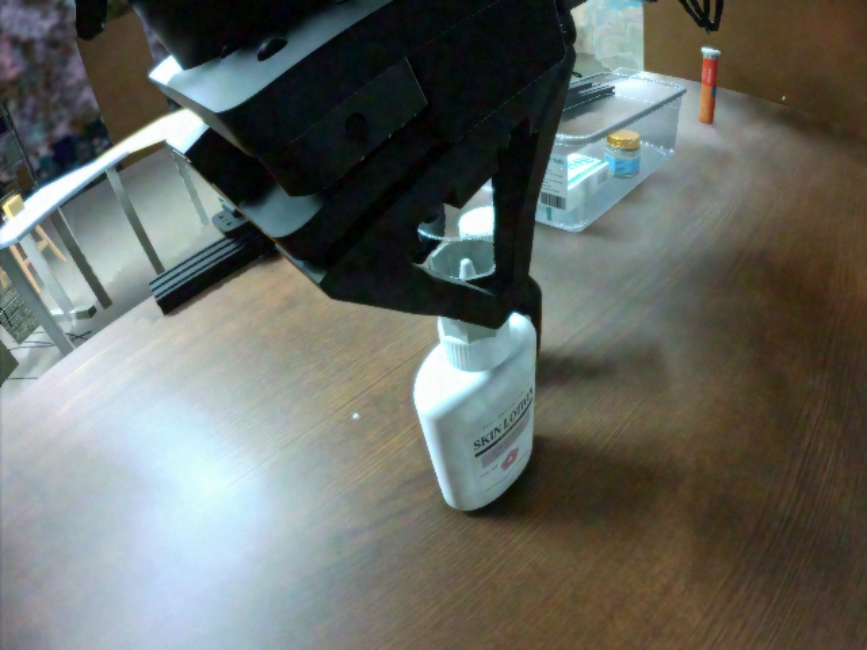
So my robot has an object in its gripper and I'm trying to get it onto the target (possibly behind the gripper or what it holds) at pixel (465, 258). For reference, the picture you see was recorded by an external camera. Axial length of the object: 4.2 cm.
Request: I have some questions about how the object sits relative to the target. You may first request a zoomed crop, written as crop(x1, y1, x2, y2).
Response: crop(380, 180, 540, 340)
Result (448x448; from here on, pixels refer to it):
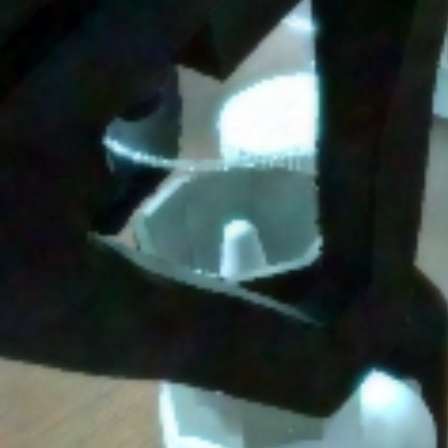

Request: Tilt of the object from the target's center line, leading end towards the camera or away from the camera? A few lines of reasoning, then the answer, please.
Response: If it were straight, the object would be seen about 63° from end-on
It's seen about 58° from end-on
Its upper end leans 63 - 58 = 5° towards the camera, so its leading end points away from the camera
=> Away
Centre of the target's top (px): (238, 218)
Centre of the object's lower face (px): (223, 86)
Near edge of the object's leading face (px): (234, 169)
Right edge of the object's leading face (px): (365, 68)
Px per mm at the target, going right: 8.6
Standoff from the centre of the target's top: 17.7 mm
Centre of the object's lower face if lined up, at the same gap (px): (220, 84)
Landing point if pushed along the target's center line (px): (241, 220)
